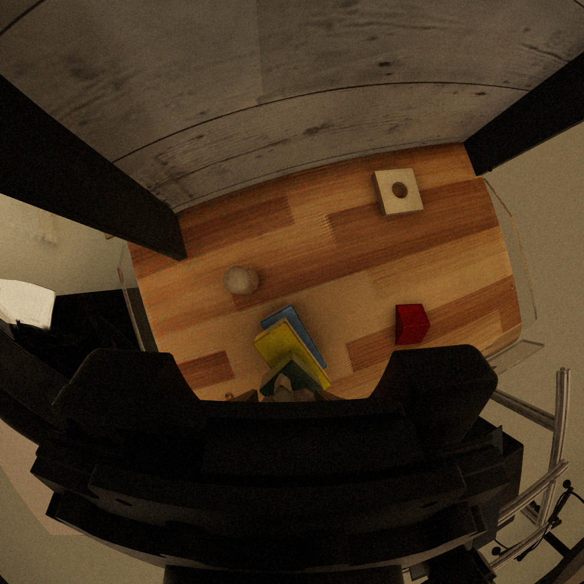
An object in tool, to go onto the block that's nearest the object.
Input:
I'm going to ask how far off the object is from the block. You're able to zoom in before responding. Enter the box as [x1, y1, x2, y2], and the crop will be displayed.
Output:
[220, 320, 350, 450]
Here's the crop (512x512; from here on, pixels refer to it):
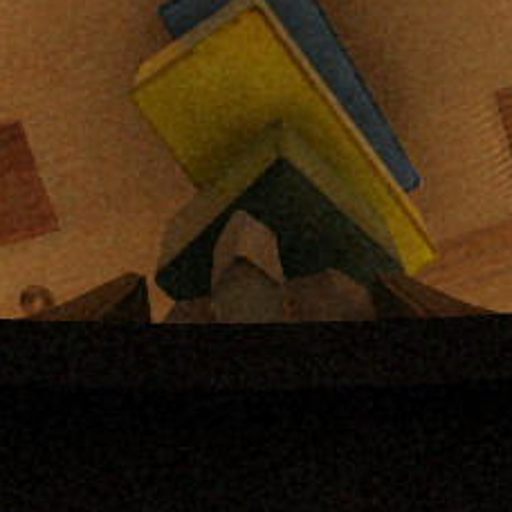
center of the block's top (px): [281, 281]
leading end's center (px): [260, 313]
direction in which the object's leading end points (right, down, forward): [-0.03, 0.04, 1.00]
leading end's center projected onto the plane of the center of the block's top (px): [258, 296]
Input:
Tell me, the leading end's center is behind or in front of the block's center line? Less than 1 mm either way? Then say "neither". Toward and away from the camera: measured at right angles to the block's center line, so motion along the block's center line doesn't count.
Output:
behind
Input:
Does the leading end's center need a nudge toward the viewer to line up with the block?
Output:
yes
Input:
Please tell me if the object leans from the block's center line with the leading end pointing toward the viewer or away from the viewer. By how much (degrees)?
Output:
away, 3°
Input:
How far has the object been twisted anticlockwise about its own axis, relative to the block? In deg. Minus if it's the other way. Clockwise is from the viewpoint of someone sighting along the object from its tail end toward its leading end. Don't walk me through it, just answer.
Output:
12
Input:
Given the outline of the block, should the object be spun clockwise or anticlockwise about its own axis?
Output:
clockwise
